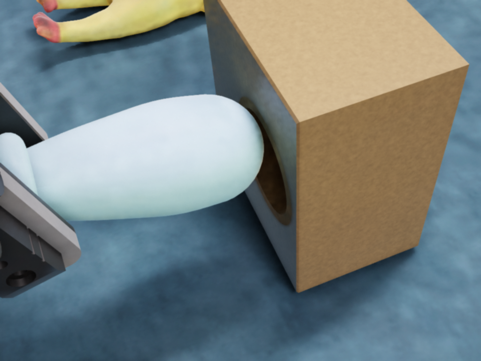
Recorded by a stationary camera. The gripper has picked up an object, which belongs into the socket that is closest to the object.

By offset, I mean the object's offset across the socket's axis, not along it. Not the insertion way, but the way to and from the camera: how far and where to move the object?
9.7 mm farther from the camera

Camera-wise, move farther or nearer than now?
Farther

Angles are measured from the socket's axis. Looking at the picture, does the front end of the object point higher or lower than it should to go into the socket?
lower

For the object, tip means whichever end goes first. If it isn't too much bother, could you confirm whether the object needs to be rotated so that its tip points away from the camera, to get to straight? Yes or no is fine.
No

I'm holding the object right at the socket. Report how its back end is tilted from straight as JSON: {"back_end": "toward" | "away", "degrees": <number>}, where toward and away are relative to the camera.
{"back_end": "toward", "degrees": 10}

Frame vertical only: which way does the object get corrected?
Toward the bottom

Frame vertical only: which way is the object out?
Toward the top

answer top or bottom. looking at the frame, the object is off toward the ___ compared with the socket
top
